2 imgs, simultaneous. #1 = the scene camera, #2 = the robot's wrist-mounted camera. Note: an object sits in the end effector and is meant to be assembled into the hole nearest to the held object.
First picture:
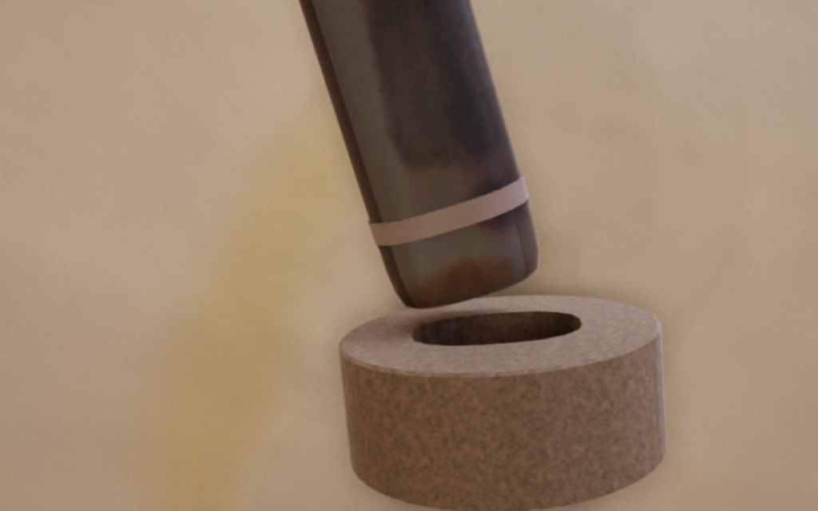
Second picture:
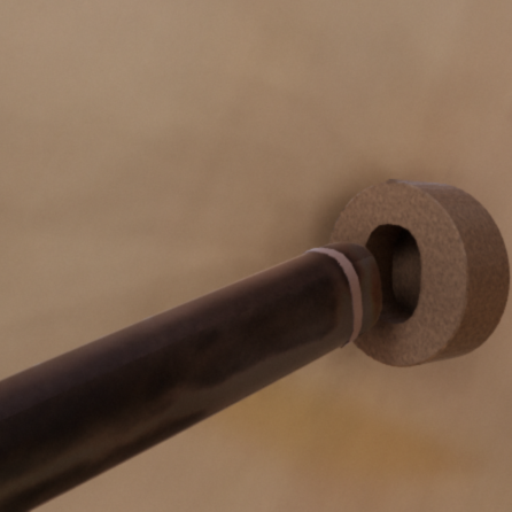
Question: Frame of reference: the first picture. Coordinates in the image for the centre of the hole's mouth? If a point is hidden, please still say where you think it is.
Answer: (495,327)

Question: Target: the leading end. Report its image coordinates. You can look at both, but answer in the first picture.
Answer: (471,285)

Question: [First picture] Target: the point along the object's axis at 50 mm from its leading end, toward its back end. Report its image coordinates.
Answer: (397,42)

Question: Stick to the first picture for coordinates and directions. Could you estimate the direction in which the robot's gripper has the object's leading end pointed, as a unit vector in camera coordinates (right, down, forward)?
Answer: [0.30, 0.93, 0.23]

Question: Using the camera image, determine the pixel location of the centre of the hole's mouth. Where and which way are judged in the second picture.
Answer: (390,273)

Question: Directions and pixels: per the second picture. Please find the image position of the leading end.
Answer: (357,283)

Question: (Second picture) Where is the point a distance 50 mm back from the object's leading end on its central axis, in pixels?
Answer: (258,330)

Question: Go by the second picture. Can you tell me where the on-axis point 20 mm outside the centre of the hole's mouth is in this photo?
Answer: (350,276)

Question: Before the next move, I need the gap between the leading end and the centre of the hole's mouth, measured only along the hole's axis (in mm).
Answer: 7.2 mm

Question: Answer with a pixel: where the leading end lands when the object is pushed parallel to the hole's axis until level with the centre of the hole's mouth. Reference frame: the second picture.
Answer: (372,281)

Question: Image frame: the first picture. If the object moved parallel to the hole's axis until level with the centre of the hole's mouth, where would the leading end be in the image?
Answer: (474,319)

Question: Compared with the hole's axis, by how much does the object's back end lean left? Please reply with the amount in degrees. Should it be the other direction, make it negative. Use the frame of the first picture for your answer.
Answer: 12

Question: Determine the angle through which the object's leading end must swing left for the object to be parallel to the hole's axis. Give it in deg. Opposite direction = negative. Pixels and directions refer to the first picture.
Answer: 12

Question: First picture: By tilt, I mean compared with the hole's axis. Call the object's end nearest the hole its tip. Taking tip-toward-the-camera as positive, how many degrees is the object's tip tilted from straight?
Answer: -7 degrees

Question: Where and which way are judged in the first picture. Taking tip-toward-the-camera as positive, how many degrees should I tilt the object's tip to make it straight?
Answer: 7 degrees

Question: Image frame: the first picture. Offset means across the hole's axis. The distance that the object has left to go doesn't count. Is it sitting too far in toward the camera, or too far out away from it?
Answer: Too far out away from it

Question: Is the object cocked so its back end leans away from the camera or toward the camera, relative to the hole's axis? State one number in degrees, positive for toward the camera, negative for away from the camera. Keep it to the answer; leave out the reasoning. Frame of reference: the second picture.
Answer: 4

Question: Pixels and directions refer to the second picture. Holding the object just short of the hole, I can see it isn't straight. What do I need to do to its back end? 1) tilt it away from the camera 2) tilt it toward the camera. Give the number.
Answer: 1
